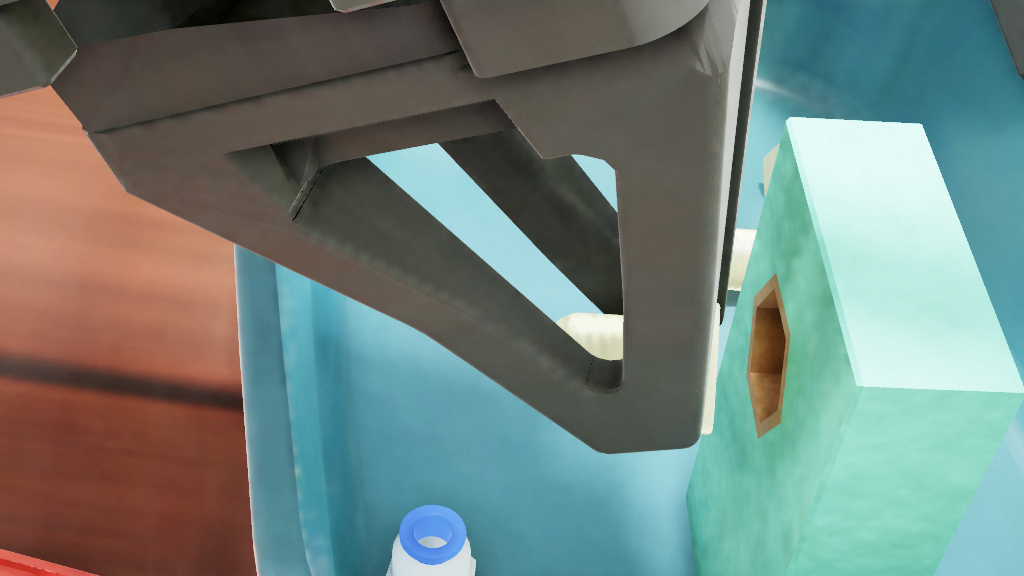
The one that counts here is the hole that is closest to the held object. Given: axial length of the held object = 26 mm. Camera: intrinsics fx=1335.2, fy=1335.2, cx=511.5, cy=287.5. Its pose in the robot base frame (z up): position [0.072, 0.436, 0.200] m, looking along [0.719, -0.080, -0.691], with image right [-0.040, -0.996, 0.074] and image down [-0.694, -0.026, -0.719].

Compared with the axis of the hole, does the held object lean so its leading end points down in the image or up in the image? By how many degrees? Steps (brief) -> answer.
Leading end at (716, 369)
10 mm back along its center line: (642, 364)
If it were straight, that would be at (643, 366)
The difference has a component of 2.0 px up in the image
At about 7.35 px/mm, that's 2.0 / 7.35 = 0.3 mm
Its back end leans asin(0.3 / 10) = 2° that way, so its leading end points down in the image
Final answer: 2 degrees down

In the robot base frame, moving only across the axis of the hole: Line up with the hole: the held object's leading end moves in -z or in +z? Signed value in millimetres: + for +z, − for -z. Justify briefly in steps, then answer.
Move down in the image ≈ -2.1 mm, along [-0.73, 0.02, -0.69]
Move away from the camera ≈ 10.7 mm, along [0.69, -0.02, -0.73]
z: -2.1 × -0.69 + 10.7 × -0.73 = -6.4 mm
Final answer: -6.4

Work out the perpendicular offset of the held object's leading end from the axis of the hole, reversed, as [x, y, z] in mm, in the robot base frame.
[8.9, -0.2, -6.4]

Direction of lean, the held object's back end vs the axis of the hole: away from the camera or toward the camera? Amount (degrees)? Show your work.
Leading end at (716, 369)
10 mm back along its center line: (642, 364)
If it were straight, that would be at (643, 366)
The difference has a component of 2.4 px away from the camera
At about 1.19 px/mm, that's 2.4 / 1.19 = 2.0 mm
Its back end leans asin(2.0 / 10) = 12° that way, so its leading end points toward the camera
Final answer: 12 degrees away

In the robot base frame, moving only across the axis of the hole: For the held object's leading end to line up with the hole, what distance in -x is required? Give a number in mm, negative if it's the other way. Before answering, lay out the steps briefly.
Move down in the image ≈ -2.1 mm, along [-0.73, 0.02, -0.69]
Move away from the camera ≈ 10.7 mm, along [0.69, -0.02, -0.73]
x: -2.1 × -0.73 + 10.7 × 0.69 = 8.9 mm
Final answer: -8.9

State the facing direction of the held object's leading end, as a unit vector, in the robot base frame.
[-0.18, -0.97, 0.13]

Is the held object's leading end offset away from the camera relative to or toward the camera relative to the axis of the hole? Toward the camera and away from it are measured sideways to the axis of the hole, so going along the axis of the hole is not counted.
Toward

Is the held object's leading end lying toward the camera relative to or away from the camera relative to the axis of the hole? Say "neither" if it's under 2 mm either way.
Toward

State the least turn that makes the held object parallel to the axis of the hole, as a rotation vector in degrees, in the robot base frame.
[7, 0, 9]

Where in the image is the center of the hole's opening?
(766, 356)

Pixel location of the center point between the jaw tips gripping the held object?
(664, 383)

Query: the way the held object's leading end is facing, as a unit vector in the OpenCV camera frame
[0.99, 0.06, -0.14]

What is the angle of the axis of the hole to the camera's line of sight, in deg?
76

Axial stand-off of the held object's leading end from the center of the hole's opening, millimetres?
9.7 mm

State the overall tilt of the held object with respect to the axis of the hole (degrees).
12
